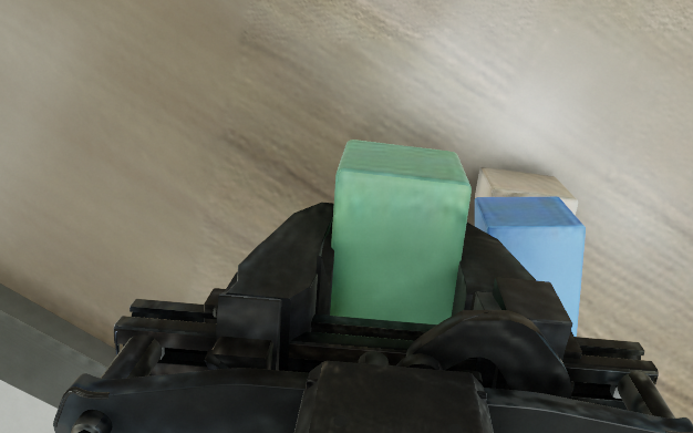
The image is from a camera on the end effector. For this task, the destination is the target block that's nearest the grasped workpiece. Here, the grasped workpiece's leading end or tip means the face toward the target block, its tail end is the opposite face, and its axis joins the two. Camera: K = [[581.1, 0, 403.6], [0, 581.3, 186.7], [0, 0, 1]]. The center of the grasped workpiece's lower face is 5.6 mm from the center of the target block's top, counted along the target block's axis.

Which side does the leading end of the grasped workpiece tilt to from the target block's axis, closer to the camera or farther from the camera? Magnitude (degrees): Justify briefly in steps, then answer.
If it were straight, the grasped workpiece would be seen about 22° from end-on
It's seen about 23° from end-on
Its tail end leans 23 - 22 = 1° farther from the camera, so its leading end points closer to the camera
Answer: closer, 1°
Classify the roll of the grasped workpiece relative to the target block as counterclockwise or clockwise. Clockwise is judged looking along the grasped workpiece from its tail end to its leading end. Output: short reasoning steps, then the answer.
Across its leading end, its midline runs from (338, 241) to (444, 250)
Matched to the target block, that would run from (338, 248) to (445, 244)
So it's rolled about 8° clockwise
Answer: clockwise
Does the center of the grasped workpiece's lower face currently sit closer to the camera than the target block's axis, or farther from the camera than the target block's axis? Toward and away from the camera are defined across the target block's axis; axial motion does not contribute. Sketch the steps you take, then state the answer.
Leading end at (392, 246), target block at (533, 318)
Gap along the axis ≈ 5.6 mm
Pushed straight on, it lands at (392, 238)
Its miss has a component of 109.9 px closer to the camera
Scale that way ≈ 3.14 px/mm
Offset = 109.9 / 3.14 = 35.0 mm
Answer: closer
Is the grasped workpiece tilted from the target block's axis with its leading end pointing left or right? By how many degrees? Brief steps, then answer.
Leading end at (392, 246)
20 mm back along its center line: (391, 279)
If it were straight, that would be at (391, 277)
The difference has a component of 0.3 px right
At about 4.12 px/mm, that's 0.3 / 4.12 = 0.1 mm
Its tail end leans asin(0.1 / 20) = 0° that way
Answer: 0°
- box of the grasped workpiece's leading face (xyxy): [331, 138, 458, 342]
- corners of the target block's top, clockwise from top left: (486, 227), (587, 223), (576, 401), (484, 403)
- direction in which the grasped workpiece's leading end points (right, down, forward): [-0.02, -0.30, 0.95]
